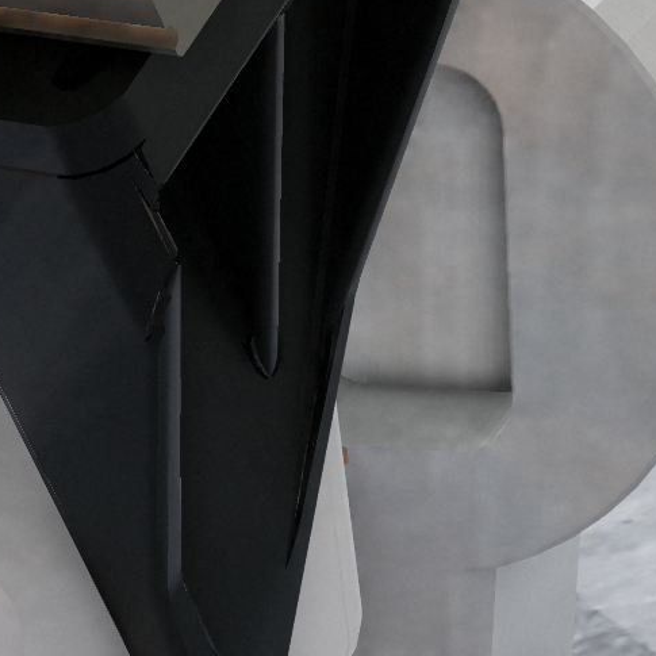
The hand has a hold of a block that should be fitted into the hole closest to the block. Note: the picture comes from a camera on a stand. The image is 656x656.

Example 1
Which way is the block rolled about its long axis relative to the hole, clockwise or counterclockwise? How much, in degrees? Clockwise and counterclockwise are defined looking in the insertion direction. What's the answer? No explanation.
0°

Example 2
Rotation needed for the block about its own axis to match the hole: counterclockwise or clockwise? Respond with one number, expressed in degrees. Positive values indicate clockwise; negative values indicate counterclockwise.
0

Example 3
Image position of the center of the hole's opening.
[375, 257]

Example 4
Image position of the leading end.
[320, 391]

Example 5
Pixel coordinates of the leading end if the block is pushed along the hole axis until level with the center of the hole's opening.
[399, 305]

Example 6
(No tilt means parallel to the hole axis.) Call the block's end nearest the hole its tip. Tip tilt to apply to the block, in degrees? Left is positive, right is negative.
+14°

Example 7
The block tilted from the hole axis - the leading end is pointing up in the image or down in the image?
Up

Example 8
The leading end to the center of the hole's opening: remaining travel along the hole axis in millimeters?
26.0 mm

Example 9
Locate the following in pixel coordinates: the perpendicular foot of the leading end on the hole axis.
[293, 339]

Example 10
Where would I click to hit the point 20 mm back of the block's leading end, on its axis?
[207, 489]

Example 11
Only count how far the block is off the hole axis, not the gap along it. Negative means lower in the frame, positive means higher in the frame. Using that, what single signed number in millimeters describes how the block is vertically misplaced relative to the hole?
-5.1 mm

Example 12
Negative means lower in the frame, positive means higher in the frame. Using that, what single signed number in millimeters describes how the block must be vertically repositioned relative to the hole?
+5.1 mm

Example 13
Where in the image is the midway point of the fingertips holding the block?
[142, 616]

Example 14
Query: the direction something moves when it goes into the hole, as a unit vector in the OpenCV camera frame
[0.24, -0.31, 0.92]
